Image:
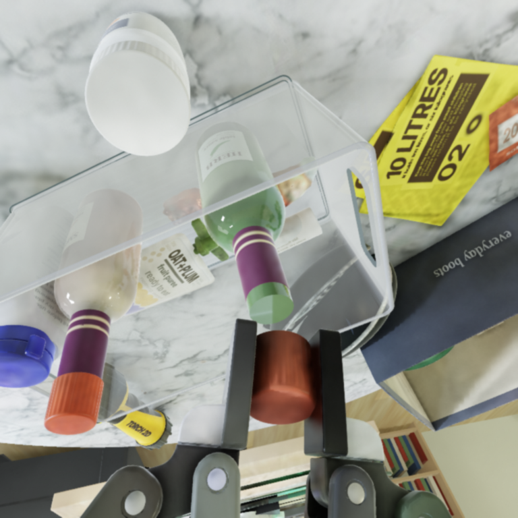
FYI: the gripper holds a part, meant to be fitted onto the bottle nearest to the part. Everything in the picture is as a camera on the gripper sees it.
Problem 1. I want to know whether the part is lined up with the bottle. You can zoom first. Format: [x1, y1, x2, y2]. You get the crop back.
[110, 160, 360, 410]
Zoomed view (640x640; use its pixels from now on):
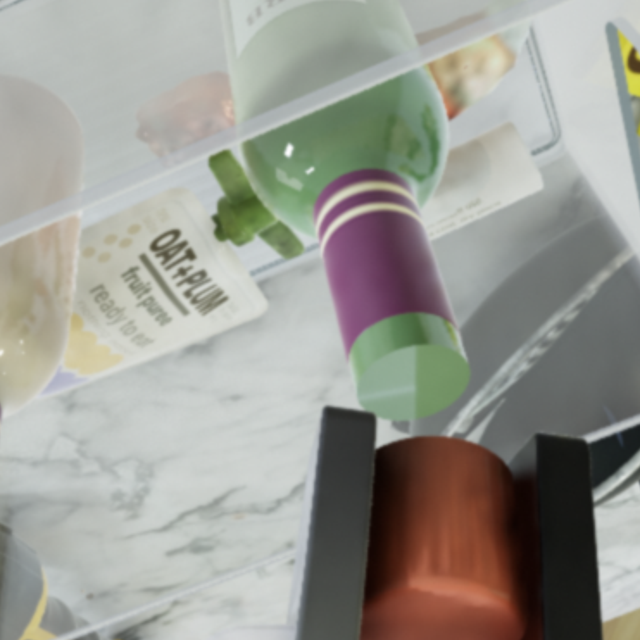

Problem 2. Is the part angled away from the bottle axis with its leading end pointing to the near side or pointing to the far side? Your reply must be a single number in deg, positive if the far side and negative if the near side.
6

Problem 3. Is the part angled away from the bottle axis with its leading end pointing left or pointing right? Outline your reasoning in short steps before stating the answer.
Leading end at (430, 488)
20 mm back along its center line: (436, 621)
If it were straight, that would be at (467, 623)
The difference has a component of 29.2 px left
At about 7.93 px/mm, that's 29.2 / 7.93 = 3.7 mm
Its rear end leans asin(3.7 / 20) = 11° that way, so its leading end points right
Answer: right

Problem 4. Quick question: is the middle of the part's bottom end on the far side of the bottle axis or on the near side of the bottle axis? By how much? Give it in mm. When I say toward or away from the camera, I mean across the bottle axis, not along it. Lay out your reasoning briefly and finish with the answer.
Leading end at (430, 488), bottle at (413, 384)
Gap along the axis ≈ 27.8 mm
Pushed straight on, it lands at (391, 345)
Its miss has a component of 43.7 px to the near side
Scale that way ≈ 3.71 px/mm
Offset = 43.7 / 3.71 = 11.8 mm
Answer: 11.8 mm to the near side

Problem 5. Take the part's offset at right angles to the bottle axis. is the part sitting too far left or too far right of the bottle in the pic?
too far left

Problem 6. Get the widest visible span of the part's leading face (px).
167

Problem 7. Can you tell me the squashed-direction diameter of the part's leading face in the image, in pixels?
103

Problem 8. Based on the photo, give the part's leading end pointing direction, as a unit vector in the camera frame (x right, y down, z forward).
[0.01, -0.62, 0.78]

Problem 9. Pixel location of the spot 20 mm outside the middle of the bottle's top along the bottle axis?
(441, 481)

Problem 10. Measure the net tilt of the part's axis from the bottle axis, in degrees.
12
